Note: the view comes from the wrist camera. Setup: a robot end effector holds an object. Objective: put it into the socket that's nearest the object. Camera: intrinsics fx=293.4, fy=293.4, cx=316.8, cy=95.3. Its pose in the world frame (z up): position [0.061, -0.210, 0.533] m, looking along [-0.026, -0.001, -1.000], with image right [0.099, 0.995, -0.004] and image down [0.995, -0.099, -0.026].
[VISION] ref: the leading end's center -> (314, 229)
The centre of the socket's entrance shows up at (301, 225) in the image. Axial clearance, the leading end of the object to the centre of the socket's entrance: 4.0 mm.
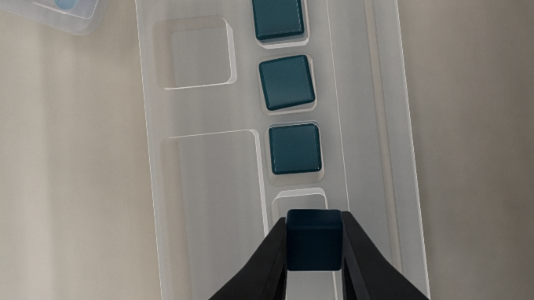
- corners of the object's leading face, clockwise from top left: (286, 206), (342, 206), (340, 251), (287, 251)
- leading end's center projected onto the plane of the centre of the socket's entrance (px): (314, 225)
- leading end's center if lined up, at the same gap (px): (300, 230)
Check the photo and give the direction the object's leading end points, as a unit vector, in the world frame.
[-0.31, 0.01, -0.95]
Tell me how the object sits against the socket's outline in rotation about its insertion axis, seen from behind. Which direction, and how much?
Clockwise, 6.8 degrees
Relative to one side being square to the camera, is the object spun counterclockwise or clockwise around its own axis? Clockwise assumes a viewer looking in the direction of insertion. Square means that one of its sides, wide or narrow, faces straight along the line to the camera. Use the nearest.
clockwise
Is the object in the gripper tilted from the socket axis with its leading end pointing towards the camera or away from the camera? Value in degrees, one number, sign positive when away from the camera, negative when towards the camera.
-17.7
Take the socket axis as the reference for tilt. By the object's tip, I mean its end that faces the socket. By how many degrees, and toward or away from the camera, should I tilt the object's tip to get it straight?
17.7 degrees, away from the camera.
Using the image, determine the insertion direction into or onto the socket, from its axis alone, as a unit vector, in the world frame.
[0.00, 0.00, -1.00]
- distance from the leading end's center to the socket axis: 5.1 mm
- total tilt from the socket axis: 17.9°
